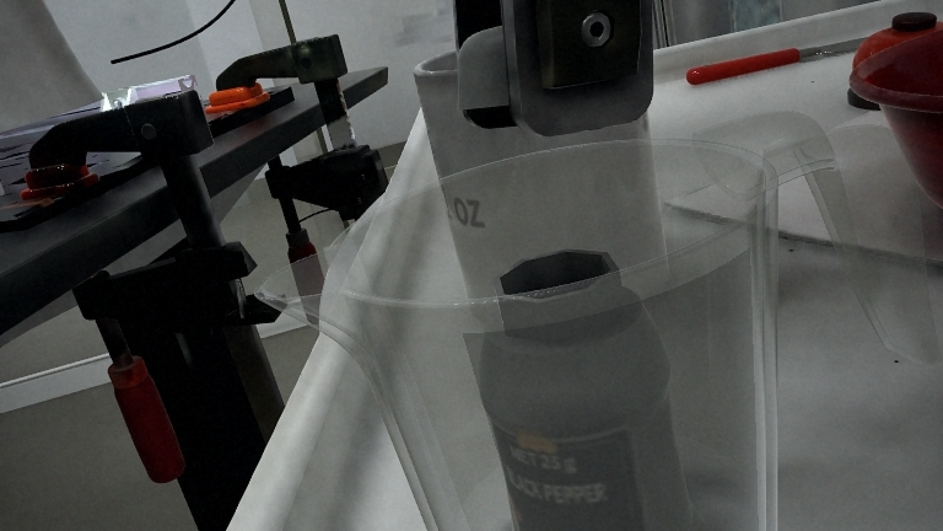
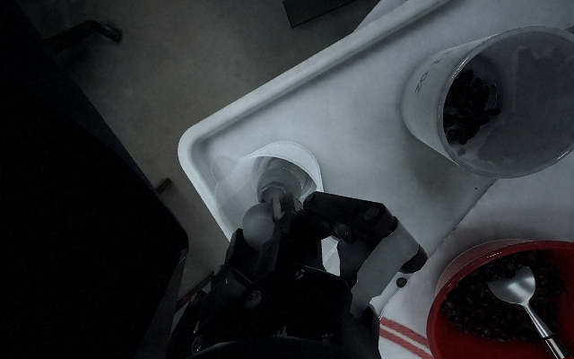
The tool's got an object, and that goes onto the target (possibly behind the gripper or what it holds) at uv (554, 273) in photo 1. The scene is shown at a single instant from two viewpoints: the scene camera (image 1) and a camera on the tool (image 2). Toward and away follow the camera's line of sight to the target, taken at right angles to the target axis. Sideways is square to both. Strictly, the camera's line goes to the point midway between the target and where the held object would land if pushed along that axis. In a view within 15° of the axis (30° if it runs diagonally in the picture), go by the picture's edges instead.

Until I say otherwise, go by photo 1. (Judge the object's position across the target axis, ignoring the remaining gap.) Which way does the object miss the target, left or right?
right
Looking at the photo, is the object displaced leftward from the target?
No
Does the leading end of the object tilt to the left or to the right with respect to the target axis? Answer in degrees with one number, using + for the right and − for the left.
-6
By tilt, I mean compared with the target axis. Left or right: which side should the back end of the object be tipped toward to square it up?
Left
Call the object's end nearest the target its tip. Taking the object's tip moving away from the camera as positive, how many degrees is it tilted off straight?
-10°
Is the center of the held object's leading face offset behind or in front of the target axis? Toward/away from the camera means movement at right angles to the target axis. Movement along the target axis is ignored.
In front
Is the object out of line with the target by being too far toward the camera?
Yes
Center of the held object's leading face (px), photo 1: [544, 101]
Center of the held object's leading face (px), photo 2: [265, 224]
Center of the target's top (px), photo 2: [274, 199]
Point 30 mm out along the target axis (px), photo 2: [265, 216]
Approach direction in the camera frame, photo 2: [0.14, -0.31, 0.94]
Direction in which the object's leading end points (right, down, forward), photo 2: [-0.06, -0.31, 0.95]
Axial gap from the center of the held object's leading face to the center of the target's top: 33 mm
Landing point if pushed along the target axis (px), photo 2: [274, 205]
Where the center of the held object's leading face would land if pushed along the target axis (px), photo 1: [576, 273]
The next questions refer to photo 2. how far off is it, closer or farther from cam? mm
farther, 4 mm
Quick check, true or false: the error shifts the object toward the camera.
False
